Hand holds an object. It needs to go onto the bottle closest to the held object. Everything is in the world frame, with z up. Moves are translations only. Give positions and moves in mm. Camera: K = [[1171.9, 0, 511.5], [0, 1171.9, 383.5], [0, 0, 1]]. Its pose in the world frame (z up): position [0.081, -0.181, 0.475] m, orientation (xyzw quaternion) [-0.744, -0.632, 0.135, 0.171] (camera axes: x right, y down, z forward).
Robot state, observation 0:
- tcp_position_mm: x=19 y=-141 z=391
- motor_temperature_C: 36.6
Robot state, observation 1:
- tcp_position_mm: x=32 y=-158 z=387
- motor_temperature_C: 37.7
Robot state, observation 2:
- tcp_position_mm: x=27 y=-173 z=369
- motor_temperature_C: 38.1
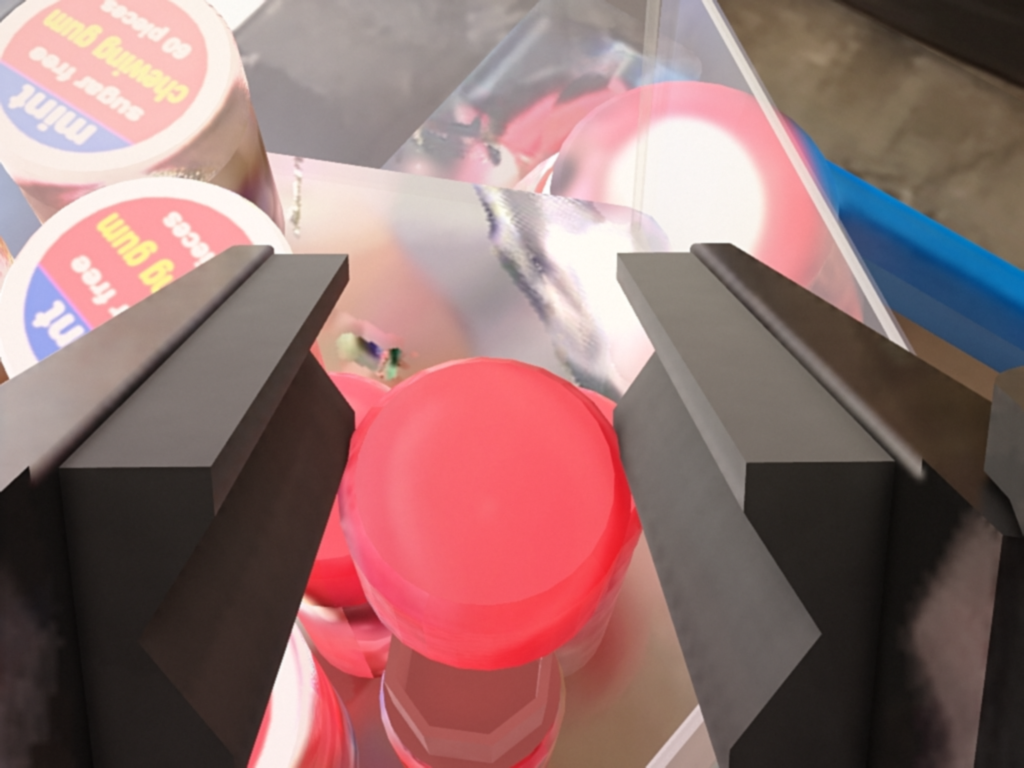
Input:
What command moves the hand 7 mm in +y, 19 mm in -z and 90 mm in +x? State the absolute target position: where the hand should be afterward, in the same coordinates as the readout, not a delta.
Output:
x=117 y=-166 z=350

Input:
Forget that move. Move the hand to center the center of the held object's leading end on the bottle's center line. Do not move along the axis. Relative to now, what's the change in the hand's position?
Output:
x=5 y=-3 z=0
